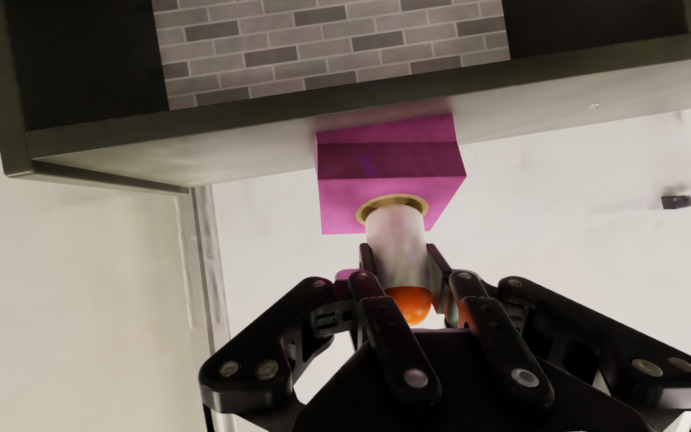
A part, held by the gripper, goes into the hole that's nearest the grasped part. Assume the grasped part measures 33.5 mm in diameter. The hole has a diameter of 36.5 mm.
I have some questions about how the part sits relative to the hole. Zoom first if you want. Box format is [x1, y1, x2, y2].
[300, 160, 470, 330]
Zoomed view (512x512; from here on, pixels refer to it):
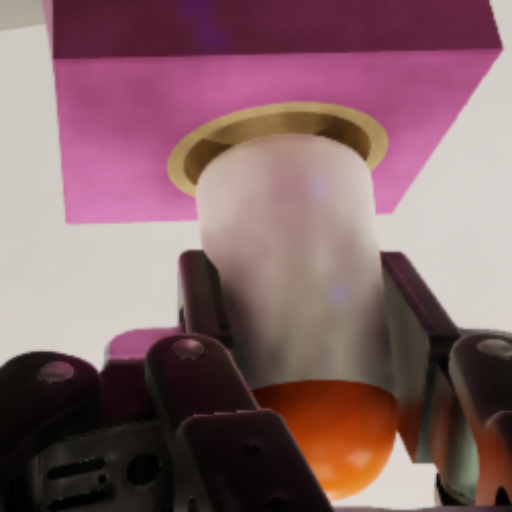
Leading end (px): (281, 177)
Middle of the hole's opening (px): (276, 160)
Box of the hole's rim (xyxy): [184, 111, 370, 200]
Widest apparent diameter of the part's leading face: 169 px
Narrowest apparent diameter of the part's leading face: 90 px
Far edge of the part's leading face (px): (286, 218)
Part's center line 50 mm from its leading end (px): (310, 431)
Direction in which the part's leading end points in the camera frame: [-0.01, -0.83, 0.55]
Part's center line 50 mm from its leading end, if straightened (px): (318, 439)
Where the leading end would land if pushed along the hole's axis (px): (278, 160)

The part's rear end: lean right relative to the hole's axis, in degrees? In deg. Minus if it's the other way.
-1.4

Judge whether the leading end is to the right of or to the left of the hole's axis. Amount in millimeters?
Right, 0.5 mm

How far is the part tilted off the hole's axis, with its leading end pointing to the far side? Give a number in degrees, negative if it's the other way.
6.3
